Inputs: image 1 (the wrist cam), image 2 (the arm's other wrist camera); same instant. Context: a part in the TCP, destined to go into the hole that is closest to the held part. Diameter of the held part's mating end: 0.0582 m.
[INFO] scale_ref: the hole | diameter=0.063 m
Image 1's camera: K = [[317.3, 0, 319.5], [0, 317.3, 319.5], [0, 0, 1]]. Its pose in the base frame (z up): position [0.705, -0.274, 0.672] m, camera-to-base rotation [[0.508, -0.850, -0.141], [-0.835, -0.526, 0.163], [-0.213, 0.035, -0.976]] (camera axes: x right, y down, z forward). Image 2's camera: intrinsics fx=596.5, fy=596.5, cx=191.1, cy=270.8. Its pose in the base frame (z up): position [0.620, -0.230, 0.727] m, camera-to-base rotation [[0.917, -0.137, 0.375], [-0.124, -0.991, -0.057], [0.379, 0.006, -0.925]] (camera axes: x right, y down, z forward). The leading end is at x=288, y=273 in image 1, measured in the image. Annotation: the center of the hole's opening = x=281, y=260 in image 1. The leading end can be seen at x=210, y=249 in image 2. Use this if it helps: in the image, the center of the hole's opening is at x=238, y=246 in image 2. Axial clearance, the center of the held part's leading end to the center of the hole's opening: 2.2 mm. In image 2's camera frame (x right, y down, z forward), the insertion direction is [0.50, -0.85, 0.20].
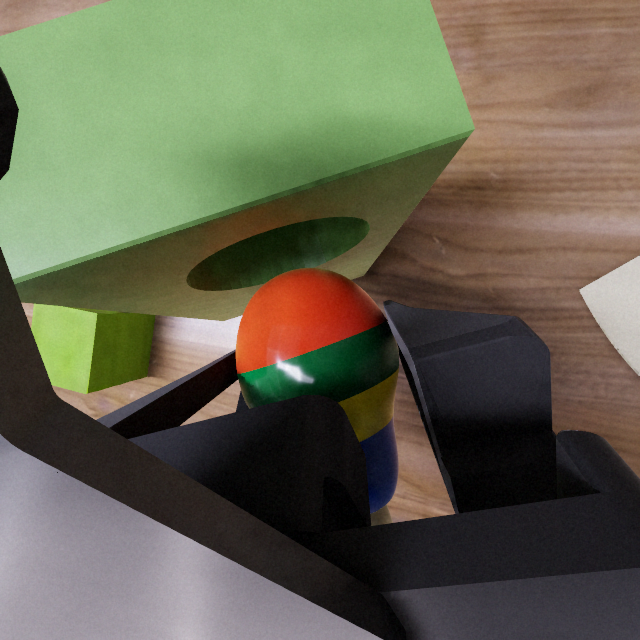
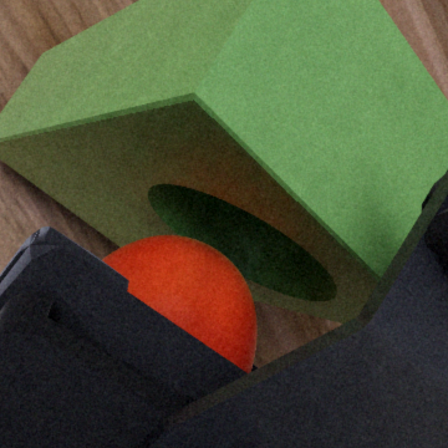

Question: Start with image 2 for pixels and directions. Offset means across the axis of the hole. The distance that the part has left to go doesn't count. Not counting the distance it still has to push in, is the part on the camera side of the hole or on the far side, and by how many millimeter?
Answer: On the far side, 11 mm.
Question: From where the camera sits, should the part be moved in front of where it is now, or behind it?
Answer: in front
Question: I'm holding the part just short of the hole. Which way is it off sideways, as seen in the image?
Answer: Left.
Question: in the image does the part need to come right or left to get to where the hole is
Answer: right
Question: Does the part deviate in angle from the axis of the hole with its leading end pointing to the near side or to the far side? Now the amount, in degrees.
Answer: 1° to the near side
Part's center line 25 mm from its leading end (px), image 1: x=309, y=334
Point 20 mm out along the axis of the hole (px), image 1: x=299, y=315
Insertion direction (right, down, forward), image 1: [-0.31, -0.95, 0.03]
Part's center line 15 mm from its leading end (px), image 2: x=187, y=289
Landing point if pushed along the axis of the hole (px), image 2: x=214, y=243
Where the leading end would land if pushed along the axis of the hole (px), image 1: x=286, y=267
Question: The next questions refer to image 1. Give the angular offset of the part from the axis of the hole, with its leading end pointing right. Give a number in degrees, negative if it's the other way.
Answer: -1
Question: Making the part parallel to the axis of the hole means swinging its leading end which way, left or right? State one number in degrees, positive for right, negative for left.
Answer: 1
